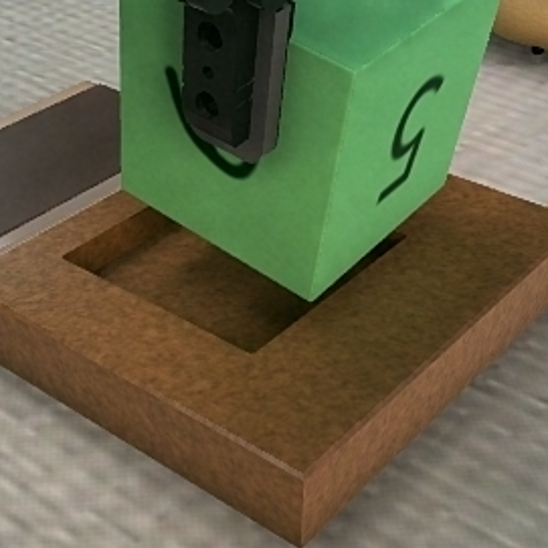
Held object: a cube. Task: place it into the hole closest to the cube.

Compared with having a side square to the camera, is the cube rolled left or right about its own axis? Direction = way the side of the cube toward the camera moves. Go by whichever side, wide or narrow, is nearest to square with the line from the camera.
Left
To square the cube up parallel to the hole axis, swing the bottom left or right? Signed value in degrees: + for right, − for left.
5
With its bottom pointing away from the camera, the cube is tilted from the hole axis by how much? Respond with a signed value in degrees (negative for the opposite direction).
9
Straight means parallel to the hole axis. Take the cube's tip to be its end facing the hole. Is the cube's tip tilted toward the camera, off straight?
No.
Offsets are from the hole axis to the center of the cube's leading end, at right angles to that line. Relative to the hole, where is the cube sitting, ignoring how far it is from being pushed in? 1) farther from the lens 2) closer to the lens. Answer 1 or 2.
1
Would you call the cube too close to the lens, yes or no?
No
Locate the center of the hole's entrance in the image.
(235, 246)
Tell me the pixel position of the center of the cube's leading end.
(285, 187)
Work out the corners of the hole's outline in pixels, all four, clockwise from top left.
(60, 257), (222, 163), (408, 236), (252, 354)
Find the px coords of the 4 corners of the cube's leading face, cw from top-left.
(119, 189), (265, 92), (445, 186), (310, 305)
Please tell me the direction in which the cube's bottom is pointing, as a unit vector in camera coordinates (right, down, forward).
[-0.07, 0.63, 0.77]
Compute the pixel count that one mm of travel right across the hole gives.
3.6
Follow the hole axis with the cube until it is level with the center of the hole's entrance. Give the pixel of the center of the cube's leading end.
(284, 225)
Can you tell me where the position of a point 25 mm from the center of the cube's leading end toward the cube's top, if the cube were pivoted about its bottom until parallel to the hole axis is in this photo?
(287, 103)
